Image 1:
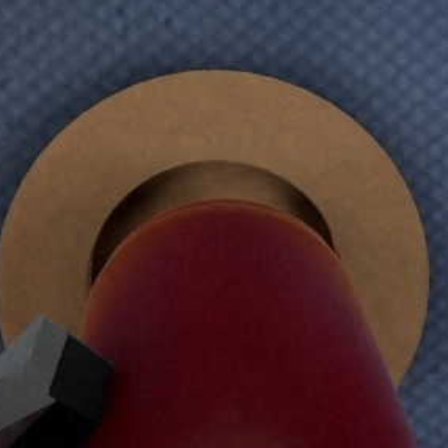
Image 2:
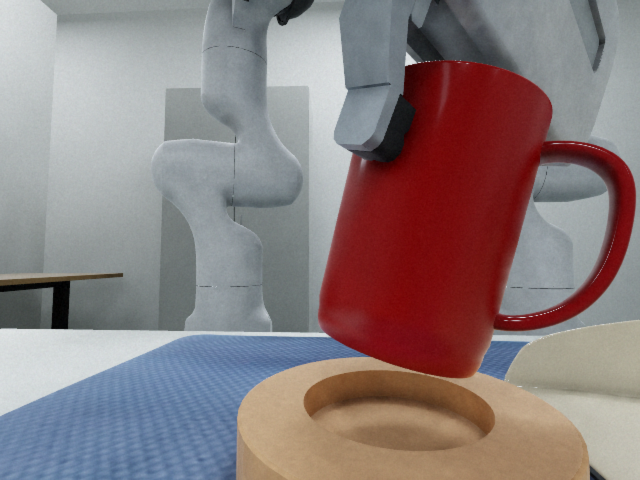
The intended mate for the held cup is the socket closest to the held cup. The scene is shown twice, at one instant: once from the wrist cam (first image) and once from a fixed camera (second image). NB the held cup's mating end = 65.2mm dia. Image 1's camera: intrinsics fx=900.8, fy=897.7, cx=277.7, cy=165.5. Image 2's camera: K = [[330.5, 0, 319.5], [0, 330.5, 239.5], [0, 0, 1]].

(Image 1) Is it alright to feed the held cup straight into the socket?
Not yet. Swing the held cup's back end 15° up in the image, pivoting on its leading end. Then slide it straight in.
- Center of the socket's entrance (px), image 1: [216, 287]
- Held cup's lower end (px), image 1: [222, 308]
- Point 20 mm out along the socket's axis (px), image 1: [217, 308]
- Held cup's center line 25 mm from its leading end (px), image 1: [226, 366]
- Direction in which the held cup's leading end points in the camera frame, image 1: [-0.09, -0.37, 0.93]
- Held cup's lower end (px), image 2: [392, 343]
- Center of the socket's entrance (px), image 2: [393, 399]
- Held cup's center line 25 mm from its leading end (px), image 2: [407, 282]
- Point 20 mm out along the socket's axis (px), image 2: [392, 346]
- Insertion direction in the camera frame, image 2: [0.00, 1.00, -0.07]
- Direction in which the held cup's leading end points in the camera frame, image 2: [-0.25, 0.97, -0.04]
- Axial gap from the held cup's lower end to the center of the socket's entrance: 20.8 mm
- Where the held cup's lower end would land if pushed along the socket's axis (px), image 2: [392, 398]
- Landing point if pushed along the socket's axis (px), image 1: [220, 287]
